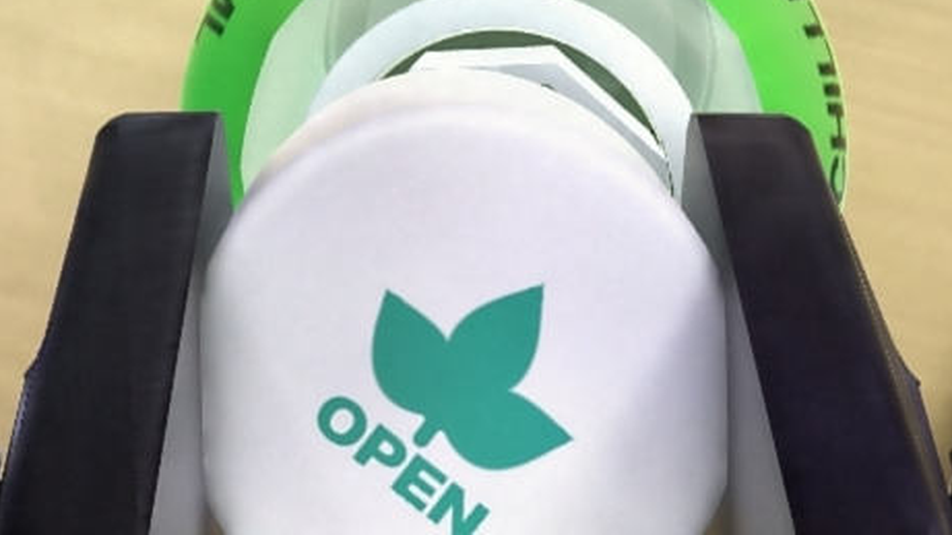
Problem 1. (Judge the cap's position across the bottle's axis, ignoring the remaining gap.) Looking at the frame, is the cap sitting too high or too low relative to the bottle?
Too low
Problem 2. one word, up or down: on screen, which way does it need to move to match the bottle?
up
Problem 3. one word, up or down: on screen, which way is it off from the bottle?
down
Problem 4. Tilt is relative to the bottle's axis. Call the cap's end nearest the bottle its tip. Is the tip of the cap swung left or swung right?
It's swung left.
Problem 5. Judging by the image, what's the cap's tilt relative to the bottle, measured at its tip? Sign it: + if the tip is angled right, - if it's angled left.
-3°
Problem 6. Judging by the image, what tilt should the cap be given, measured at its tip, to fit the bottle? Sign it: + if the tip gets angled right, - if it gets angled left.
3°
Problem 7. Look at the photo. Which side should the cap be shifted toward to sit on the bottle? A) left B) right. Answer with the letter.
B
